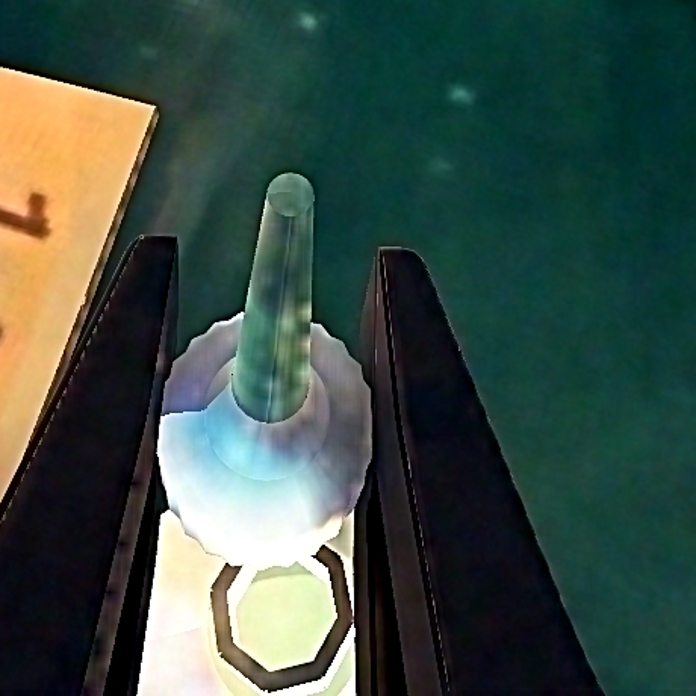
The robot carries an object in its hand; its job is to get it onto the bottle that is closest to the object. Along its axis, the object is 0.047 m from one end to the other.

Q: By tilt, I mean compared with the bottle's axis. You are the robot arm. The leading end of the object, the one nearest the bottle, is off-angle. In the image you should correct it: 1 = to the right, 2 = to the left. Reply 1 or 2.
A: 1
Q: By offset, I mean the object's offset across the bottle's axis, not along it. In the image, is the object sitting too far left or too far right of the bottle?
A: Left
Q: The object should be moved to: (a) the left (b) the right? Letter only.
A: b
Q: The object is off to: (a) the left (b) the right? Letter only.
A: a
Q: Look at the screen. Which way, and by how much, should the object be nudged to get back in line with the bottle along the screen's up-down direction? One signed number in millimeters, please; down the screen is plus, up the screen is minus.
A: +8 mm
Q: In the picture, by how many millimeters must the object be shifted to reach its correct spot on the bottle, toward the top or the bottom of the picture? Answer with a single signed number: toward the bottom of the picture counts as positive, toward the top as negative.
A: +8 mm
